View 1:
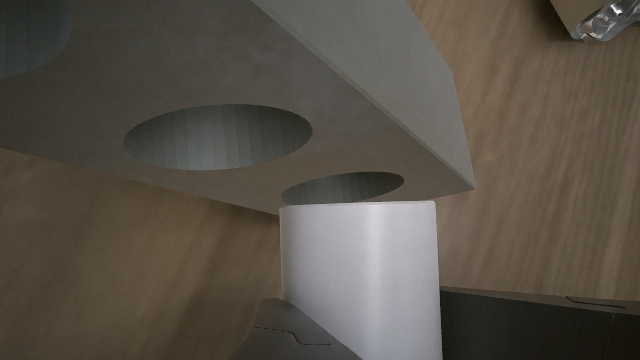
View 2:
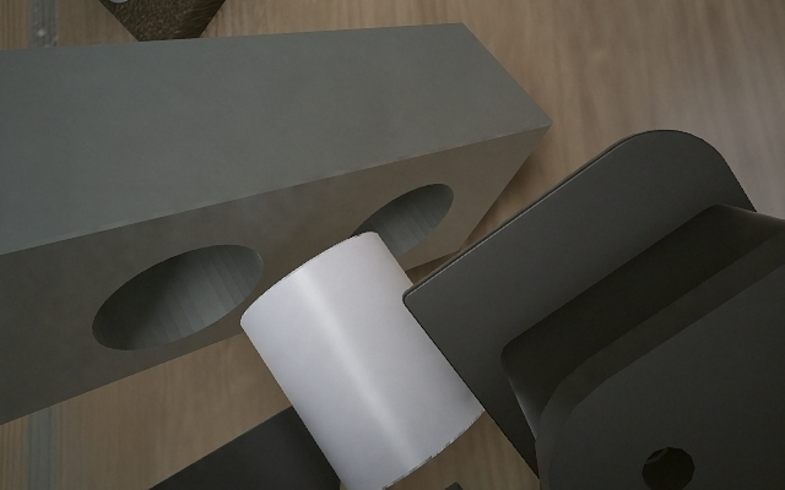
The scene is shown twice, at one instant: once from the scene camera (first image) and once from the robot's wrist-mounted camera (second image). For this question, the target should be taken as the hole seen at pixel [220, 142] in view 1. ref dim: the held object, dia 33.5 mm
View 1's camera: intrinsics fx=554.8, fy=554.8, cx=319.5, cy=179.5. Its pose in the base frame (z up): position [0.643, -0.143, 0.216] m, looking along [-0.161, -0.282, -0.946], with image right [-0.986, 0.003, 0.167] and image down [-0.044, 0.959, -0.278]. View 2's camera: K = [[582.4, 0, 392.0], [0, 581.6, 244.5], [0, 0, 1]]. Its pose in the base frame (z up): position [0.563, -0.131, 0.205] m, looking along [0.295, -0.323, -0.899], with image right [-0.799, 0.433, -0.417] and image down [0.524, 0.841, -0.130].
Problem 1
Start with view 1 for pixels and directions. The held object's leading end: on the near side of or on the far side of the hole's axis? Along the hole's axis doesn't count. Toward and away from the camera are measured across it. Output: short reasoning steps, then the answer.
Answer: View 1: leading end at (356, 203), hole at (220, 142)
View 2: leading end at (310, 277), hole at (184, 299)
Let g be the gap along the axis, d the offset away from view 1's camera, and s the offset to the right in view 1
s ≈ 27.2 mm
In view 1 it looks 15.5 mm out along the axis: 0.94 g + 0.34 d - 0.04 s = 15.5
In view 2 it looks 24.0 mm across the axis (right is positive): 0.71 d + 0.7 s = 24.0
Solving: g = 15.1 mm, d = 7.0 mm
Answer: far side

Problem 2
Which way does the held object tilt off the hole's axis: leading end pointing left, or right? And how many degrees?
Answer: right, 5 deg

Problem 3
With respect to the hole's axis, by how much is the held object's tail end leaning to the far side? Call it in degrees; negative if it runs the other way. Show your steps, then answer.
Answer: If it were straight, the held object would be seen about 78° from end-on
It's seen about 89° from end-on
Its tail end leans 89 - 78 = 11° to the far side, so its leading end points to the near side
Answer: 11

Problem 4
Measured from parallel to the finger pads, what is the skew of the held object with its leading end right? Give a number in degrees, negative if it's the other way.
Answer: 0

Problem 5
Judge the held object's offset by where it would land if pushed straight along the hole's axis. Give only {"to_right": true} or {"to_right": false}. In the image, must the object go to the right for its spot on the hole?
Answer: {"to_right": false}

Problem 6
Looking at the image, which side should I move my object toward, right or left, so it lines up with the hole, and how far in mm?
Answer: Left, 27.2 mm
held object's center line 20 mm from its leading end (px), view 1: (360, 296)
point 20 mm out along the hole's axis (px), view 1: (229, 235)
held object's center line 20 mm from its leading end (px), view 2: (364, 358)
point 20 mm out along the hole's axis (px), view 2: (222, 374)
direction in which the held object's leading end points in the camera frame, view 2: [-0.57, -0.81, 0.14]
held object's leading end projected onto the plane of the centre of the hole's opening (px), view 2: (276, 223)
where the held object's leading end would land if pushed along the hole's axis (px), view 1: (346, 138)

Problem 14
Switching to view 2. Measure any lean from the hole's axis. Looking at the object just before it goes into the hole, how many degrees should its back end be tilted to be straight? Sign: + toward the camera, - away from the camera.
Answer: +13°
